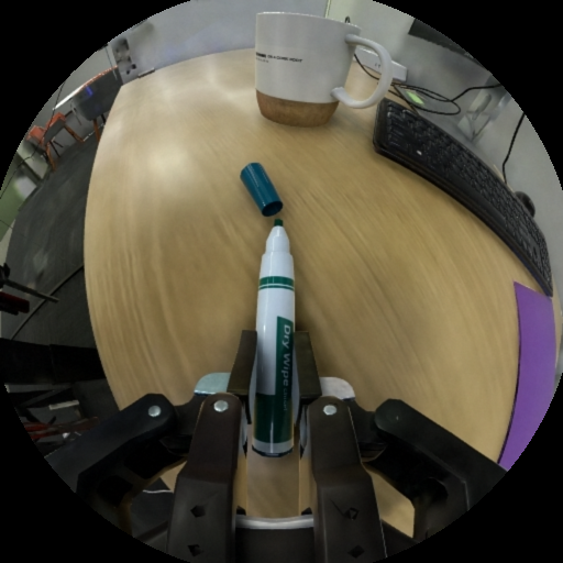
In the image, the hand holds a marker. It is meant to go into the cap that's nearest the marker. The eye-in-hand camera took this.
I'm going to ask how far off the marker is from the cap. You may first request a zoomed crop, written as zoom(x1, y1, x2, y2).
zoom(210, 180, 320, 290)
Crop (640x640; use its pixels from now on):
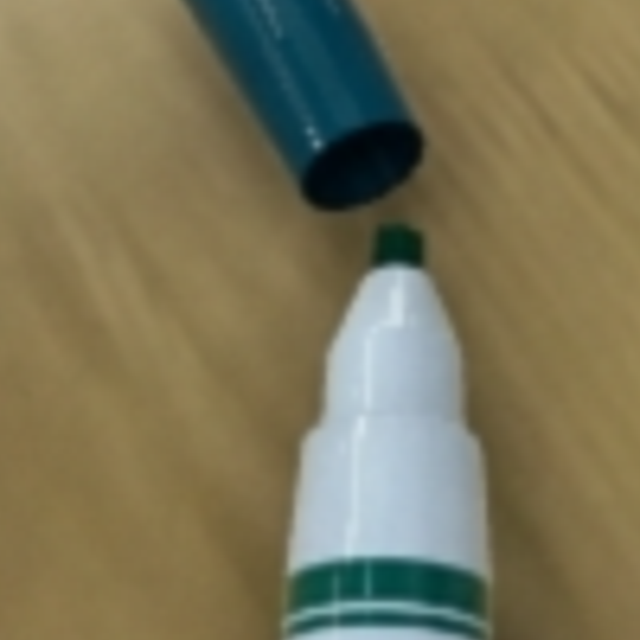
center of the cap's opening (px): (363, 167)
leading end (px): (394, 222)
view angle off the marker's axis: 55 deg
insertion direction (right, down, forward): [-0.42, -0.87, 0.25]
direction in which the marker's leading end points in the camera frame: [0.02, -0.95, 0.30]
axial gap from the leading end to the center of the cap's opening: 7.9 mm
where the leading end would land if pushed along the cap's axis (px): (362, 163)
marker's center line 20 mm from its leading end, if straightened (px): (485, 391)

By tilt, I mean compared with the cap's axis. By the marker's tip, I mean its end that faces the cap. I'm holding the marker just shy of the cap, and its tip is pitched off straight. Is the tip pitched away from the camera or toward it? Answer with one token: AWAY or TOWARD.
AWAY

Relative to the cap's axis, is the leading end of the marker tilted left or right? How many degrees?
25 deg right

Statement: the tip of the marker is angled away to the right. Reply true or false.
true
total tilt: 26 deg
